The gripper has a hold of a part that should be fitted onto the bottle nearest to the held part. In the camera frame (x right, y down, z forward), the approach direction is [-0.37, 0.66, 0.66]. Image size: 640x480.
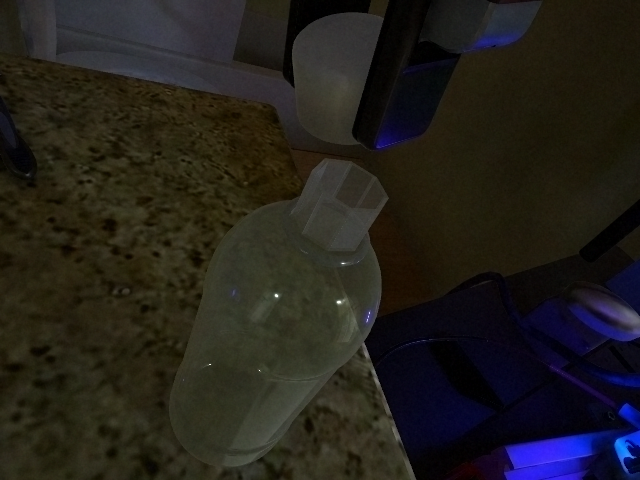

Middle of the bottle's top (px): x=351, y=184
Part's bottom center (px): x=349, y=108
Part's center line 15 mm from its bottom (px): x=350, y=56
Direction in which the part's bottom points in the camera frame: [0.05, 0.56, 0.83]
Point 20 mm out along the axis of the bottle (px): x=386, y=122
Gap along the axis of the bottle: 14 mm
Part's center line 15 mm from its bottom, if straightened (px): x=374, y=55
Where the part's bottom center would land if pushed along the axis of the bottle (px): x=329, y=151
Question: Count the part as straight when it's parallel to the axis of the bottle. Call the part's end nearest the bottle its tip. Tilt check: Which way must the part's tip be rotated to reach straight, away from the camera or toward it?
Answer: The tip must be rotated 18.4° toward the camera.
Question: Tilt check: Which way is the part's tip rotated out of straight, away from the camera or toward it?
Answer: The tip is rotated 18.4° away from the camera.
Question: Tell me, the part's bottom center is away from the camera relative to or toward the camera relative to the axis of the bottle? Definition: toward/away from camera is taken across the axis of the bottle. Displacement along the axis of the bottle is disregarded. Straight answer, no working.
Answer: Away
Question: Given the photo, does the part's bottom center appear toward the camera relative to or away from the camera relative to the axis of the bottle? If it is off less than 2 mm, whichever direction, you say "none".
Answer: Away
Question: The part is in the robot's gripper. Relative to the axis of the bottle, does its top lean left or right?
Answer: Left
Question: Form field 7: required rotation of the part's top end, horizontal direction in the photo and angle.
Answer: Right, 19.1°
